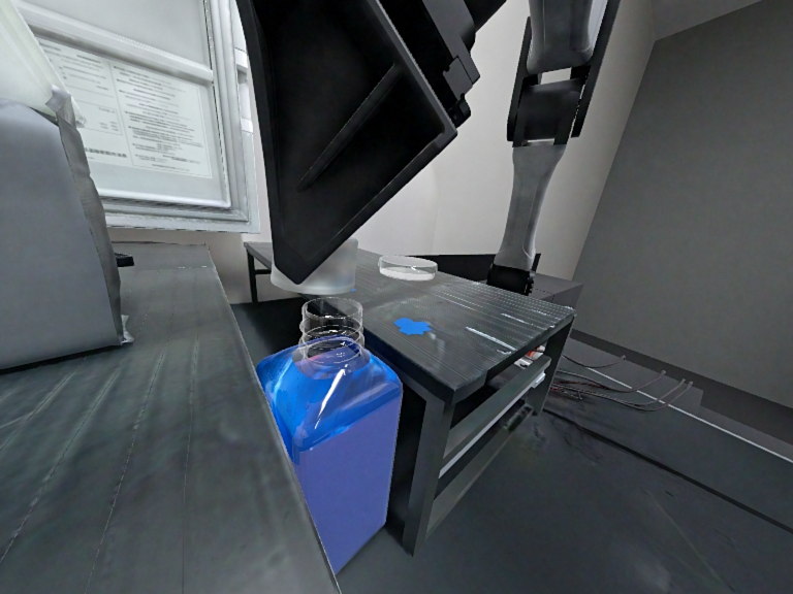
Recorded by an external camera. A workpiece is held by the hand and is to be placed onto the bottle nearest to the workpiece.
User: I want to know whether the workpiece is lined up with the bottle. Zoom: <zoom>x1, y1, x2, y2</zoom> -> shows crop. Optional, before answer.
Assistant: <zoom>230, 210, 430, 410</zoom>
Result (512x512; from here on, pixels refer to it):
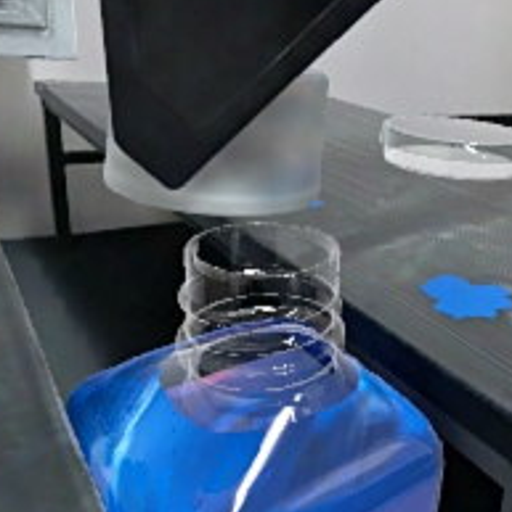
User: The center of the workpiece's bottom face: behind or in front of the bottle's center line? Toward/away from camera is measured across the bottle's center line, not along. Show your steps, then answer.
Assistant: Leading end at [217, 185], bottle at [264, 245]
Gap along the axis ≈ 15.2 mm
Pushed straight on, it lands at [218, 254]
Its miss has a component of 8.8 px toward the viewer
Scale that way ≈ 1.7 px/mm
Offset = 8.8 / 1.7 = 5.2 mm
So: in front
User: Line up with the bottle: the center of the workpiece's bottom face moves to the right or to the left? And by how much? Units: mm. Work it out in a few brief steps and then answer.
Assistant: Leading end at [217, 185], bottle at [264, 245]
Gap along the axis ≈ 15.2 mm
Pushed straight on, it lands at [218, 254]
Its miss has a component of 45.9 px to the left
Scale that way ≈ 4.83 px/mm
Offset = 45.9 / 4.83 = 9.5 mm
So: right, 9.5 mm
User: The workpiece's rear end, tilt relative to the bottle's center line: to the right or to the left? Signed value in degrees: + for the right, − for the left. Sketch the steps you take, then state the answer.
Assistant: Leading end at [217, 185]
10 mm back along its center line: [221, 137]
If it were straight, that would be at [217, 136]
The difference has a component of 4.3 px to the right
At about 5.37 px/mm, that's 4.3 / 5.37 = 0.8 mm
Its rear end leans asin(0.8 / 10) = 5° that way, so its leading end points to the left
So: +5
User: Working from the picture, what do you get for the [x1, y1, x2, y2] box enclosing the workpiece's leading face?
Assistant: [103, 160, 318, 217]
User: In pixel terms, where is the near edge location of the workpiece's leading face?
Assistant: [213, 216]
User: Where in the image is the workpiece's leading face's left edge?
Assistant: [105, 174]
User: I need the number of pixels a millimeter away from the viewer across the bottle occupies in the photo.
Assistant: 1.6
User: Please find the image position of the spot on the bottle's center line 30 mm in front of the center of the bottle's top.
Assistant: [266, 111]
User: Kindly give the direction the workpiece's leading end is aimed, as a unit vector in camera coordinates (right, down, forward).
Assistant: [-0.18, 0.94, 0.28]
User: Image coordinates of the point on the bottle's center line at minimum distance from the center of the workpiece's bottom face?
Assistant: [265, 179]
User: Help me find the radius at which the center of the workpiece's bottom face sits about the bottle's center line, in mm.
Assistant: 10.8 mm
